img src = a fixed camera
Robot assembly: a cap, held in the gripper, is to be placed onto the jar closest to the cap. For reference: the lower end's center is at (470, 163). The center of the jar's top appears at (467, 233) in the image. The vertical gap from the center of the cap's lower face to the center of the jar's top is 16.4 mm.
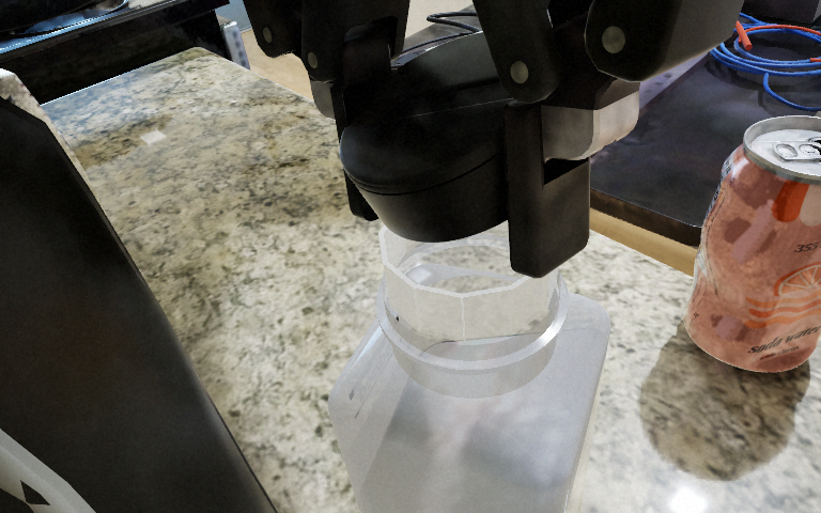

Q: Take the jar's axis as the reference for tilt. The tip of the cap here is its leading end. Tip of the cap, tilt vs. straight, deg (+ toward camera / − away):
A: -5°
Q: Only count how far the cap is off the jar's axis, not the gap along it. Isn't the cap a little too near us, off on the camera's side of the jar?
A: No
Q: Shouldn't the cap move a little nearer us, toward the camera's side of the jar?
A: Yes
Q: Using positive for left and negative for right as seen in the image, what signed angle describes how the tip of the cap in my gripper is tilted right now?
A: -21°
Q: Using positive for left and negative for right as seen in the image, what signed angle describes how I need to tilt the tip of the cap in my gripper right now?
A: 21°
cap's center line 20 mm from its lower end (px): (436, 101)
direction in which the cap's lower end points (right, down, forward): [0.45, 0.63, 0.63]
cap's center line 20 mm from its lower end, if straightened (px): (466, 89)
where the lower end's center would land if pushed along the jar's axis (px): (472, 215)
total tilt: 22 degrees
